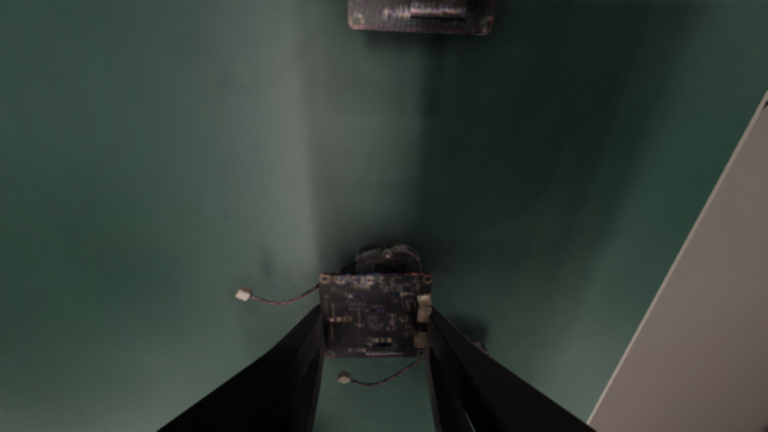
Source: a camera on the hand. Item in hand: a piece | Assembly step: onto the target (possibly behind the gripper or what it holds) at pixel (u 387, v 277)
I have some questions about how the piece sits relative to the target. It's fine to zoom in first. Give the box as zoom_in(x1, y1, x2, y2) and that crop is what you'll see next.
zoom_in(290, 190, 480, 380)
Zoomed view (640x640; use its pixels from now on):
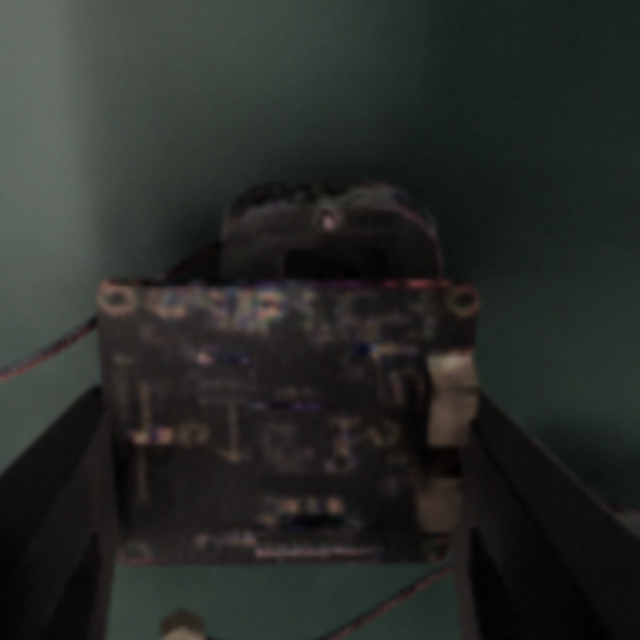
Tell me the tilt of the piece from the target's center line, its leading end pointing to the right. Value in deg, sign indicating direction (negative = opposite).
-1
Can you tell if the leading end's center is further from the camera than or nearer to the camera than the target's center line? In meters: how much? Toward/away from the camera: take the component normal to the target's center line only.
further, 0.0082 m
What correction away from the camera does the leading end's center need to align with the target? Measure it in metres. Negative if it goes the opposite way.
-0.0082
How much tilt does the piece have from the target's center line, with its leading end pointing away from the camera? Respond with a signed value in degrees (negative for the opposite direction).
1
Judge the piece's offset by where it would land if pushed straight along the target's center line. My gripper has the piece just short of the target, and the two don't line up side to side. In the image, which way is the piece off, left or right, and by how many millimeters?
Left, 5.0 mm
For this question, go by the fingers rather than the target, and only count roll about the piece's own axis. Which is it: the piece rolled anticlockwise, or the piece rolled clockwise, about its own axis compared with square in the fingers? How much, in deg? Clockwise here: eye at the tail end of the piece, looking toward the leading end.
clockwise, 1°
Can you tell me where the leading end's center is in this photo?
(285,423)
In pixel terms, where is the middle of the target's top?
(327,295)
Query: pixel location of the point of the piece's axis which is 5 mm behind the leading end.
(286,458)
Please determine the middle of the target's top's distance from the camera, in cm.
11.0 cm
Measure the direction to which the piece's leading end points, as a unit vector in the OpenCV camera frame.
[-0.04, -0.39, 0.92]
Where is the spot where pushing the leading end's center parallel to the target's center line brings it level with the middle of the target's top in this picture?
(286,353)
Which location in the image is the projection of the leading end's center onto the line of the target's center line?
(331,361)
